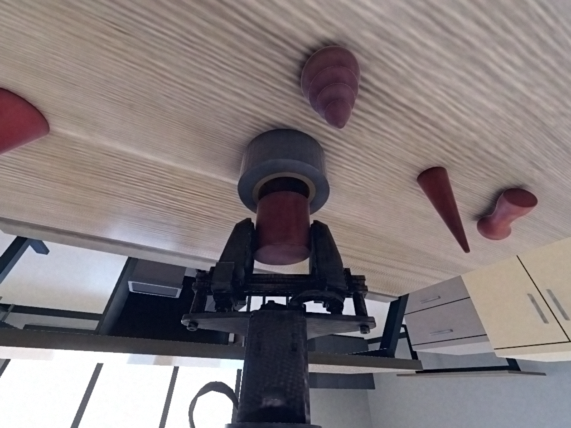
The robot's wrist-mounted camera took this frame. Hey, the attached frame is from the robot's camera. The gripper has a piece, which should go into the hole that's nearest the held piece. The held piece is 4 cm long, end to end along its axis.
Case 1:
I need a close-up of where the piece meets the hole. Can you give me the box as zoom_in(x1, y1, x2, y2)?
zoom_in(230, 140, 370, 280)
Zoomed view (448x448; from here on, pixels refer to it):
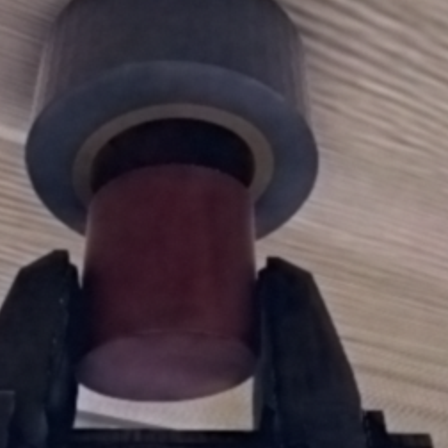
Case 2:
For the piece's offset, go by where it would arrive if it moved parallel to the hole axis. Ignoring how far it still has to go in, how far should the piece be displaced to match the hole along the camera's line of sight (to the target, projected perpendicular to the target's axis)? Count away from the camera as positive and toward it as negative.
-4 mm
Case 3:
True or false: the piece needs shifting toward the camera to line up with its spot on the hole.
True
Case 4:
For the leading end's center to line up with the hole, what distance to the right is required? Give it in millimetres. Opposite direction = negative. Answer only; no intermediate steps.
0
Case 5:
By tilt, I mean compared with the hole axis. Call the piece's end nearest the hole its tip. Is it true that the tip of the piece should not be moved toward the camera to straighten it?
Yes
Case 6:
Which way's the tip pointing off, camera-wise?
Toward the camera.
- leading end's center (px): (169, 212)
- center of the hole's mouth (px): (171, 176)
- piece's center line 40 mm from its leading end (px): (165, 371)
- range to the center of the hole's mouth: 18.1 cm
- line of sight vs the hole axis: 49 degrees
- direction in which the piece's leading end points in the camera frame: [0.02, -0.85, 0.53]
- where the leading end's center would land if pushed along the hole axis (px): (170, 186)
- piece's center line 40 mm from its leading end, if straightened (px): (165, 365)
